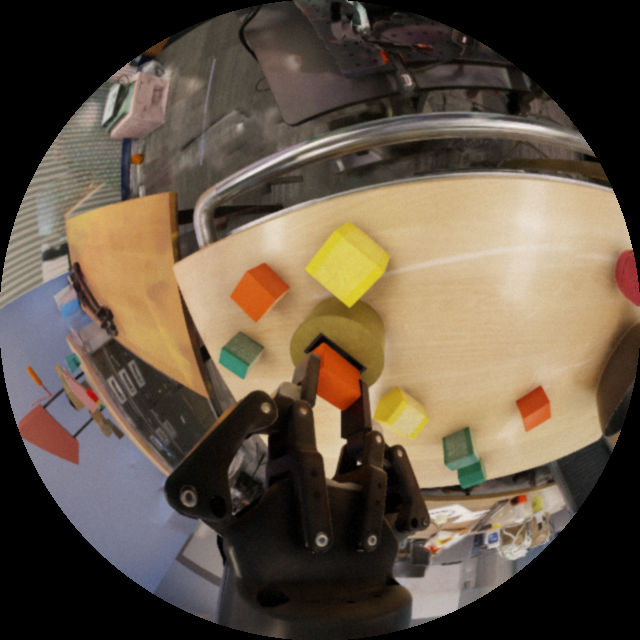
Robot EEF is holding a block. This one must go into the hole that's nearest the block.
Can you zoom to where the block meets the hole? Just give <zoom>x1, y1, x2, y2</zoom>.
<zoom>290, 300, 410, 420</zoom>
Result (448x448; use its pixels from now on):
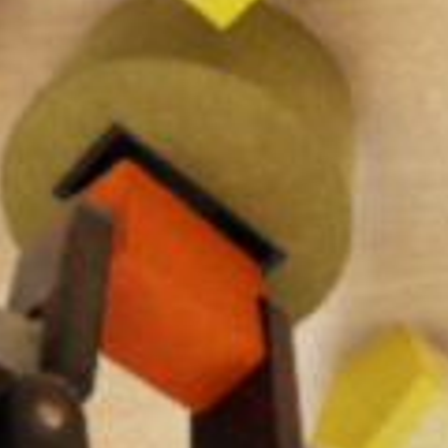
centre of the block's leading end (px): (161, 237)
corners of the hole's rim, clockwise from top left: (120, 132), (276, 252), (209, 306), (61, 195)
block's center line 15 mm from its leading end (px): (160, 293)
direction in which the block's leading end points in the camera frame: [0.06, -0.50, 0.86]
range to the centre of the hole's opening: 16.2 cm
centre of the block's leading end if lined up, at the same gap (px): (162, 239)
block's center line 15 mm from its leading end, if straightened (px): (141, 288)
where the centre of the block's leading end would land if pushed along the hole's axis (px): (166, 223)
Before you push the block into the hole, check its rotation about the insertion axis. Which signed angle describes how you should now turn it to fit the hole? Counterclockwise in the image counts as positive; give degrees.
+9°
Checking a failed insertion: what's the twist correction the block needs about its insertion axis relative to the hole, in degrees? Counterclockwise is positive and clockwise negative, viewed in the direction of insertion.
9°
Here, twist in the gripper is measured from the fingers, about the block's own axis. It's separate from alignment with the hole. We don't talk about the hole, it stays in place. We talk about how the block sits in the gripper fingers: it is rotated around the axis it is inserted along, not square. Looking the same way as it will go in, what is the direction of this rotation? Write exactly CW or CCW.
CW
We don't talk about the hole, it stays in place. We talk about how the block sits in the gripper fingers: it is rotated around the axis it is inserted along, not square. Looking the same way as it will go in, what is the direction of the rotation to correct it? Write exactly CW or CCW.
CCW
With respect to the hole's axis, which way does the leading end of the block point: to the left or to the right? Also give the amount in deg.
13° left
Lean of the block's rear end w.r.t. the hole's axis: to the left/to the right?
right
